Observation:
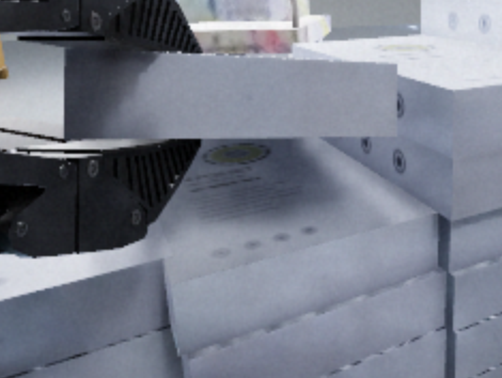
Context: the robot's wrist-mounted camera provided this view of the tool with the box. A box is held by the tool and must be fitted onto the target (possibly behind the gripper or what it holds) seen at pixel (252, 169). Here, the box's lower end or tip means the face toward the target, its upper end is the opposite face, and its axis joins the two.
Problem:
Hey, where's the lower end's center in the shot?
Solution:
(222, 125)
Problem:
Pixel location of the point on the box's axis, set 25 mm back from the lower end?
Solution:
(223, 78)
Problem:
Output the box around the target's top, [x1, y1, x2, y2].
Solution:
[126, 117, 439, 285]
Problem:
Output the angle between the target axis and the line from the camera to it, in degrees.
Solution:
70 deg
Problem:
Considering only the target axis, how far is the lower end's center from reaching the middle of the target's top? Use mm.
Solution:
27.7 mm
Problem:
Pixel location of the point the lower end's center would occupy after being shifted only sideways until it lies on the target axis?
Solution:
(248, 121)
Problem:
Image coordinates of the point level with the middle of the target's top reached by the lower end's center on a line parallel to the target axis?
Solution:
(226, 175)
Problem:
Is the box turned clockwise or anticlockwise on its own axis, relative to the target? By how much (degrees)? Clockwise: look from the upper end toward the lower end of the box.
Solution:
clockwise, 7 deg
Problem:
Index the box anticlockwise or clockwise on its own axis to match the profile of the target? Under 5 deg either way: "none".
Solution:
anticlockwise
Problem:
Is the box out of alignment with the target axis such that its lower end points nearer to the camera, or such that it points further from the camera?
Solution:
nearer
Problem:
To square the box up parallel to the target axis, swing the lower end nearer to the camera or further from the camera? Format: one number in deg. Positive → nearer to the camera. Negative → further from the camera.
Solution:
-12
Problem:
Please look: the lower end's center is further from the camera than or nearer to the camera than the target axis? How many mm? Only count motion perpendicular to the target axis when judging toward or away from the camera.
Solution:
Unclear from this view: probably between 16.0 mm nearer and 1.0 mm nearer. I'd look again from closer, or from another side.
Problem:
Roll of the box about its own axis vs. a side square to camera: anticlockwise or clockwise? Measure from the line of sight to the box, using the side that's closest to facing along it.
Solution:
anticlockwise
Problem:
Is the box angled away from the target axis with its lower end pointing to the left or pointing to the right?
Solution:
left
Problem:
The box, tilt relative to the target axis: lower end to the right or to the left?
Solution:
left
